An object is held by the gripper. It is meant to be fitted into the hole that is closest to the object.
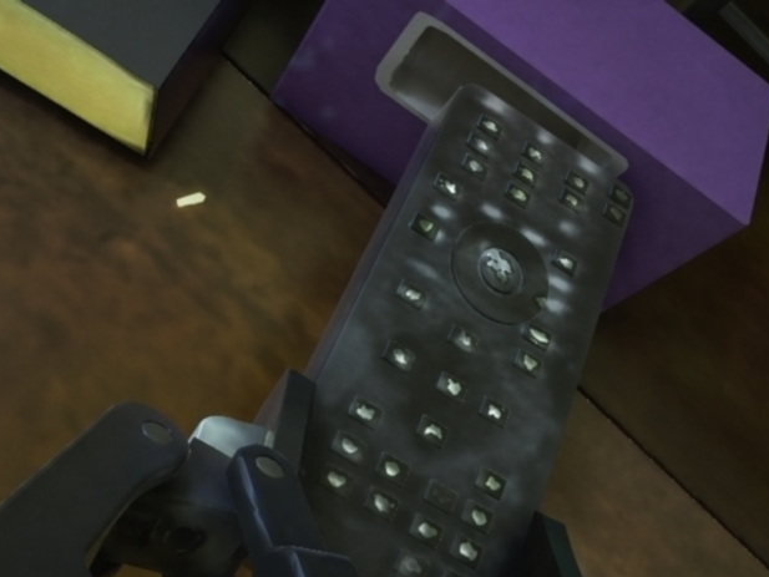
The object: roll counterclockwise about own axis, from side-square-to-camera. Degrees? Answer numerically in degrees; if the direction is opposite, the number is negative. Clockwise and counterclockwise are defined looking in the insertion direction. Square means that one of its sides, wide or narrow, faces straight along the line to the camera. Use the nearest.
-18
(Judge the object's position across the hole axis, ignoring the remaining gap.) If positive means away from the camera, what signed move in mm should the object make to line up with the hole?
-3 mm
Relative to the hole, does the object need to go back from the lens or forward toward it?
Forward toward the lens, 3 mm.
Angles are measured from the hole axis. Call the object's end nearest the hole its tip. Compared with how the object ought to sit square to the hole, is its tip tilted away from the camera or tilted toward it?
Toward it
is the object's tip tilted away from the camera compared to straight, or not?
no
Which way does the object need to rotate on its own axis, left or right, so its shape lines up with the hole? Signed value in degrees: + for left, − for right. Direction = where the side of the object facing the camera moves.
-1
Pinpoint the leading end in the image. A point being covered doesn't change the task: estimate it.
[532, 154]
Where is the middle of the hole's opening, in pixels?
[497, 121]
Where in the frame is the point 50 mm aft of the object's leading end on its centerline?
[477, 290]
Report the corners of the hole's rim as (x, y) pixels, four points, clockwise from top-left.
[431, 20], [617, 158], [554, 208], [382, 85]
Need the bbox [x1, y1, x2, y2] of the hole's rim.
[382, 20, 617, 208]
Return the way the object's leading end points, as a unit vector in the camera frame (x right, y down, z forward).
[0.36, -0.77, 0.52]
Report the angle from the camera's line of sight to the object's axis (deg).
47°
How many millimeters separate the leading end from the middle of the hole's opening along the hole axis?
4 mm
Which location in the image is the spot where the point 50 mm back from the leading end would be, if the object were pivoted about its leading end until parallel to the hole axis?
[476, 284]
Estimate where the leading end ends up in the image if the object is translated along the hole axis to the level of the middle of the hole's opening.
[536, 145]
